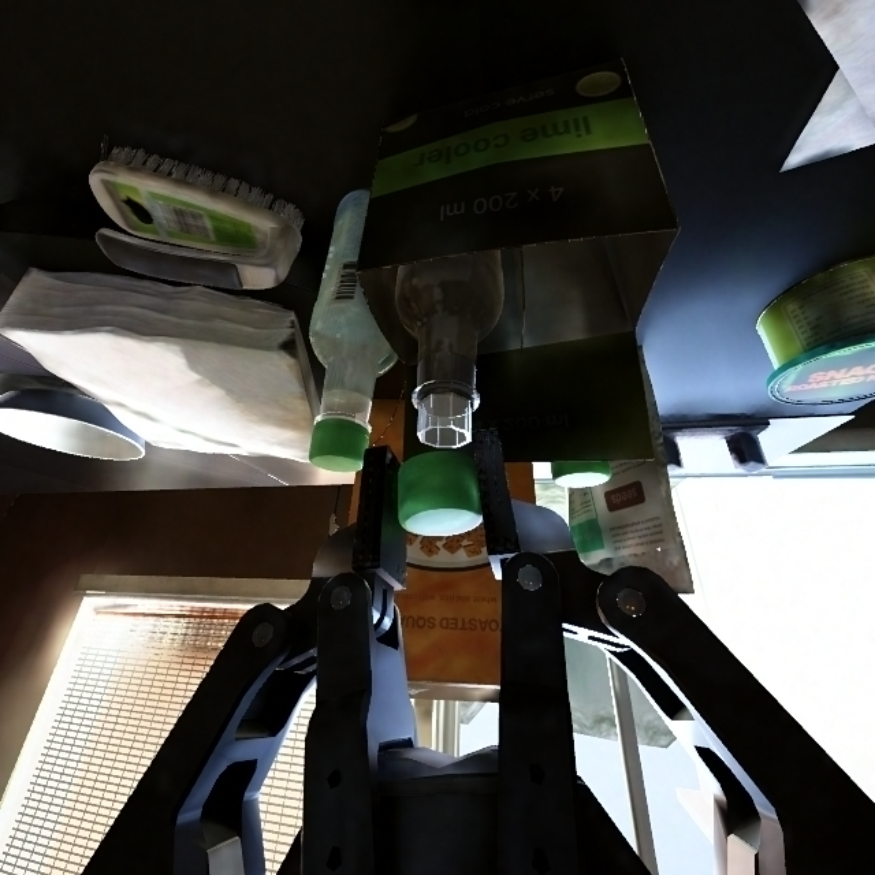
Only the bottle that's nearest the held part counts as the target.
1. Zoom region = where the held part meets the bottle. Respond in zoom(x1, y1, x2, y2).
zoom(340, 340, 540, 540)
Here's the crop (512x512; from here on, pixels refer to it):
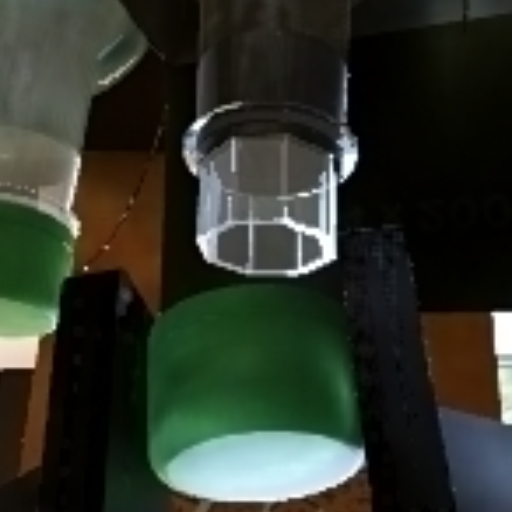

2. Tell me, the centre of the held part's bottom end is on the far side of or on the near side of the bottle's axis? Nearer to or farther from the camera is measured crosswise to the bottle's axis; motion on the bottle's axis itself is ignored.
Near side

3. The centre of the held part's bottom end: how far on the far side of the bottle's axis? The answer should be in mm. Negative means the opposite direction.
-12.9

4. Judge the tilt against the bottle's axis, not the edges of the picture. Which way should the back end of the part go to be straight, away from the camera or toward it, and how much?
Away from the camera, 10 degrees.

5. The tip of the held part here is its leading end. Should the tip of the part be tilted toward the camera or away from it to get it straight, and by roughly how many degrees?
Toward the camera, 10°

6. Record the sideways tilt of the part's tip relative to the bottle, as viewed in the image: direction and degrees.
Left, 5°
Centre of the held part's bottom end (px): (252, 337)
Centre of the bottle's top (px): (266, 249)
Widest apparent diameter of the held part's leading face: 206 px
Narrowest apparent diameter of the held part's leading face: 100 px
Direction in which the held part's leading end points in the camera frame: [-0.05, -0.83, 0.56]
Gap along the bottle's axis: 18.1 mm
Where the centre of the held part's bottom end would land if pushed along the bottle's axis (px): (257, 208)
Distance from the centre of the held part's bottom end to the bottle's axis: 13.0 mm
